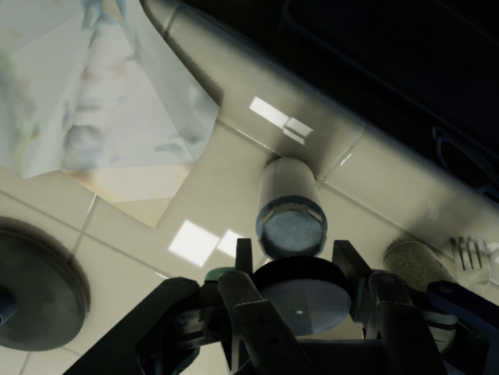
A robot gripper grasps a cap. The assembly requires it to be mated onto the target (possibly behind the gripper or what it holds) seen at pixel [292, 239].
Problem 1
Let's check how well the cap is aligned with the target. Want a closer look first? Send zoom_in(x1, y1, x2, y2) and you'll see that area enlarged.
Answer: zoom_in(190, 190, 370, 370)
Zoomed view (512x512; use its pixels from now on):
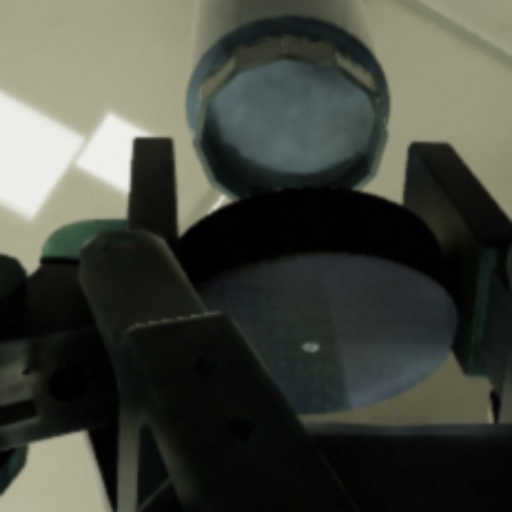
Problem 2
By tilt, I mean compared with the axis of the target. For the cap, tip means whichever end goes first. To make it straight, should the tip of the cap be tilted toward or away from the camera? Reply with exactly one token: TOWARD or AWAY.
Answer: AWAY
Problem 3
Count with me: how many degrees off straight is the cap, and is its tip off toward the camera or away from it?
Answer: 16 degrees, toward the camera.
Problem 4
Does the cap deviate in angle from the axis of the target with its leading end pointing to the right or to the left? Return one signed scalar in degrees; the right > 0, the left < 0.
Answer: -2
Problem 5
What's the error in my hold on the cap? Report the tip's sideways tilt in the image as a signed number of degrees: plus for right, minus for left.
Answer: -2°
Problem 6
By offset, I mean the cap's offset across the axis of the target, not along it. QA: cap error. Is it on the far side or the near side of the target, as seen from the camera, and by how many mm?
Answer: Far side, 0.8 mm
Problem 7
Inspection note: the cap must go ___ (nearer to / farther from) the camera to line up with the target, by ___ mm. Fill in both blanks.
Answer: Nearer to, 0.8 mm
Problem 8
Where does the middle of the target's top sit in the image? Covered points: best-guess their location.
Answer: (289, 139)
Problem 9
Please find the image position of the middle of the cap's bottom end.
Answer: (301, 274)
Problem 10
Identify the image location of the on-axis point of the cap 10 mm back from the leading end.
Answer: (309, 331)
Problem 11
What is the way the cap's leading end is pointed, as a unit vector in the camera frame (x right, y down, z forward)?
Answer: [0.00, -0.63, 0.78]
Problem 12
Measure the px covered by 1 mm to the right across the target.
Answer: 5.1
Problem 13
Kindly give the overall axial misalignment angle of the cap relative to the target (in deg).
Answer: 16
